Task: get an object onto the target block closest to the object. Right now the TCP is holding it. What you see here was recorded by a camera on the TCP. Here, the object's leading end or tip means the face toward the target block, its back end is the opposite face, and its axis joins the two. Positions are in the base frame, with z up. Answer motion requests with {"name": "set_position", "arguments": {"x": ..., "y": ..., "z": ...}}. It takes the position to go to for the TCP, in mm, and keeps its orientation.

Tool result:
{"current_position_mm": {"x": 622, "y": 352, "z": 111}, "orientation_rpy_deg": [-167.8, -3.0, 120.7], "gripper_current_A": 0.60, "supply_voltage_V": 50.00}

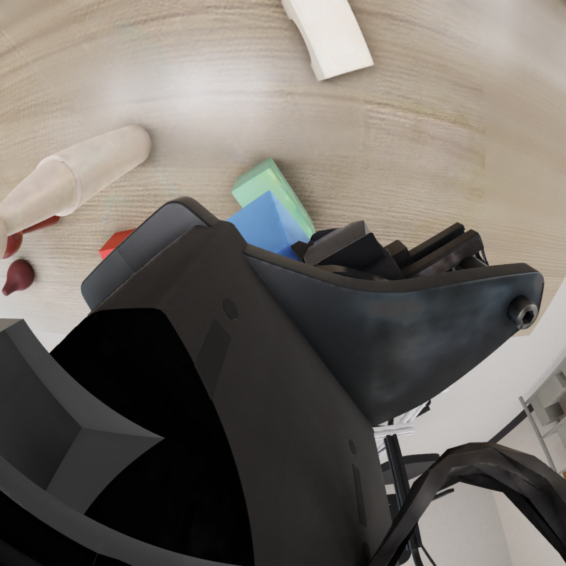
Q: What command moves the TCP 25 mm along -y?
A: {"name": "set_position", "arguments": {"x": 622, "y": 327, "z": 111}}
